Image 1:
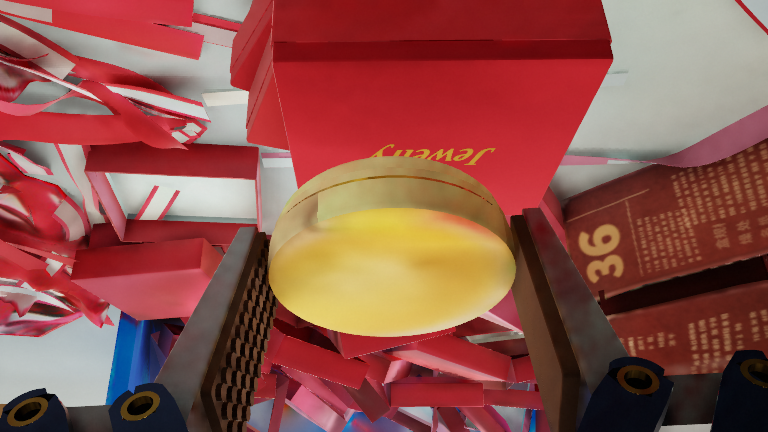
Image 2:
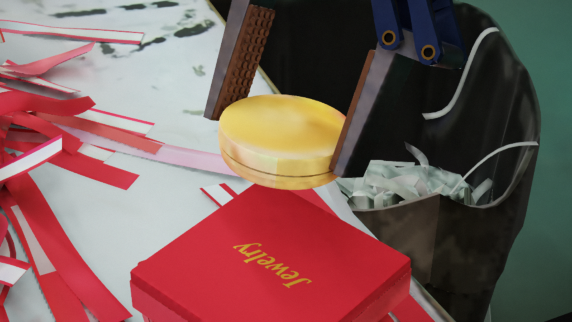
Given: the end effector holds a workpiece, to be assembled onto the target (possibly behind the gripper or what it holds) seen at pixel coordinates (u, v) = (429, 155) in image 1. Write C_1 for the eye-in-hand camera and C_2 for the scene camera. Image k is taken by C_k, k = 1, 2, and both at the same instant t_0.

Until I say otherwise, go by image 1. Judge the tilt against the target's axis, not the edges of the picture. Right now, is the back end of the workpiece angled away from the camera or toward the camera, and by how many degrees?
Toward the camera, 10 degrees
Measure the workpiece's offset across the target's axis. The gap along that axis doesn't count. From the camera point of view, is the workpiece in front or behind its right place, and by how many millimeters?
In front, 26.4 mm
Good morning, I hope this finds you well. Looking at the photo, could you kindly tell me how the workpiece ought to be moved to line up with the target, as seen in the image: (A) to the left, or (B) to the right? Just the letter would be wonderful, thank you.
B
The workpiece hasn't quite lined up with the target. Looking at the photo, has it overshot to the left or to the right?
It has overshot to the left.
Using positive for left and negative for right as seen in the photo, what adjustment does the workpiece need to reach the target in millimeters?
-12.5 mm
